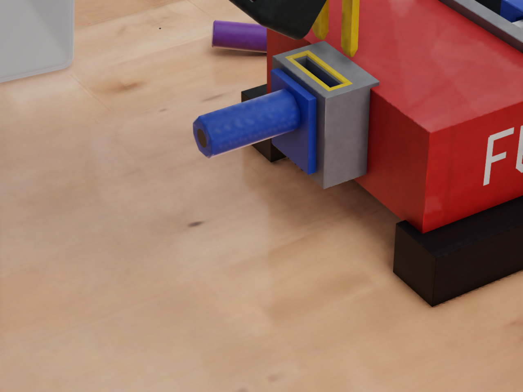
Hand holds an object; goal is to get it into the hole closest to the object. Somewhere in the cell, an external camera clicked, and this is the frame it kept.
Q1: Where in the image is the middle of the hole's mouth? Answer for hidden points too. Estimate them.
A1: (318, 70)
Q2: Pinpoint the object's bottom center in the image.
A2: (334, 46)
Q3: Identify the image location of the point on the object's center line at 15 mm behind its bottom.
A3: (335, 15)
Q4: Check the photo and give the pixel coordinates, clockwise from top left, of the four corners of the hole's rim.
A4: (293, 58), (306, 54), (343, 82), (330, 86)
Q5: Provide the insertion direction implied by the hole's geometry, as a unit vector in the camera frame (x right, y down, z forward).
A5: [0.01, 0.82, 0.57]
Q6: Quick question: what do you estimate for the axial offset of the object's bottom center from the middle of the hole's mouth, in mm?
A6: 3.4
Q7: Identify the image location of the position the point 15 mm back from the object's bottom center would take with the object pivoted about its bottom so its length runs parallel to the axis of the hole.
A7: (335, 15)
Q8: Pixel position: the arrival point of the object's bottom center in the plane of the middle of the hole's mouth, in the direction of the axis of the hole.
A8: (334, 53)
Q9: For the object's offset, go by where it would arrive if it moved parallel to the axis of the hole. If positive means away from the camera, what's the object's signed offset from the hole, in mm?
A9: +14.7 mm
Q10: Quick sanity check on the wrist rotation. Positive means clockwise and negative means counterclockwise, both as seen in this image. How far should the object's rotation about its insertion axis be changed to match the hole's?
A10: 7°
